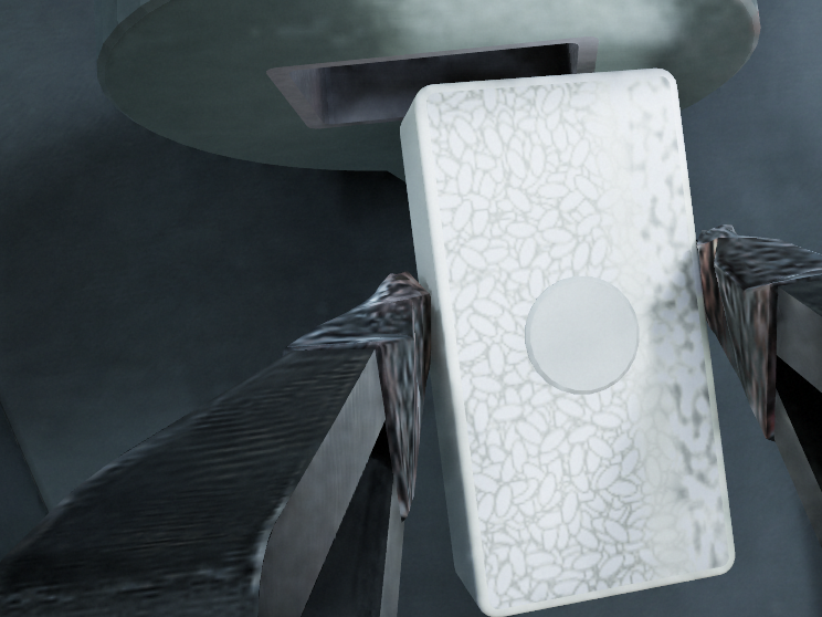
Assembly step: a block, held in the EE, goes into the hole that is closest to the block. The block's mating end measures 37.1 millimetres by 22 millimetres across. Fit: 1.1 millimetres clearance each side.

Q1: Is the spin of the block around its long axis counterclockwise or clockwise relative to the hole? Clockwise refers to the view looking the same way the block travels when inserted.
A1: Clockwise

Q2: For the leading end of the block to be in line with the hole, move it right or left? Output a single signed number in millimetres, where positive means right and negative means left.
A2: -12.8

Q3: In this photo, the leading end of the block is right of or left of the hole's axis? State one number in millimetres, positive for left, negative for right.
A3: -12.8

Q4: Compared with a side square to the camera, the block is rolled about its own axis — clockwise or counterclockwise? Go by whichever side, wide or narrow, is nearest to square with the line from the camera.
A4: Clockwise

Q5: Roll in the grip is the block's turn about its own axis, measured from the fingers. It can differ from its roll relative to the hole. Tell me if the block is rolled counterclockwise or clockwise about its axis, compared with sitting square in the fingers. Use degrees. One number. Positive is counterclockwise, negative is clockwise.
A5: -12

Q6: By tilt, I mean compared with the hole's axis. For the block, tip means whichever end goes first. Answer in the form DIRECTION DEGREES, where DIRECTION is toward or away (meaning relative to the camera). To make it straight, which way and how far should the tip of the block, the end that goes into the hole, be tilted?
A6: away 8

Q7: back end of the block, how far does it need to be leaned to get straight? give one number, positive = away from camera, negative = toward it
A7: -8°

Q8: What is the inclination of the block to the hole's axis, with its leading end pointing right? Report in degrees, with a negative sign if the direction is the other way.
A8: -1

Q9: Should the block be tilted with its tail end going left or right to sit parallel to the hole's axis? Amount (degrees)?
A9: 1° left

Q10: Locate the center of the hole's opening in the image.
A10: [442, 86]

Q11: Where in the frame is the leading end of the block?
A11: [531, 91]

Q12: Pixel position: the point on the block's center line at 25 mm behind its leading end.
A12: [553, 262]

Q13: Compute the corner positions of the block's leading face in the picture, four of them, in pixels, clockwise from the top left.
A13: [415, 83], [675, 64], [626, 98], [399, 116]

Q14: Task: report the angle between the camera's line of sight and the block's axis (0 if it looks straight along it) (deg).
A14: 79

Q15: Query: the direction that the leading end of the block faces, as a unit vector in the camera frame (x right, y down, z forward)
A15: [-0.13, -0.99, 0.01]

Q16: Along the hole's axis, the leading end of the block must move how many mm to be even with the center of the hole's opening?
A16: 2.2 mm

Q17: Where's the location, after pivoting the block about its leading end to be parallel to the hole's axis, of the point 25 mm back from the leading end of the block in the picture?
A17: [549, 260]

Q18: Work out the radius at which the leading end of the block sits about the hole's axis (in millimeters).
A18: 12.8
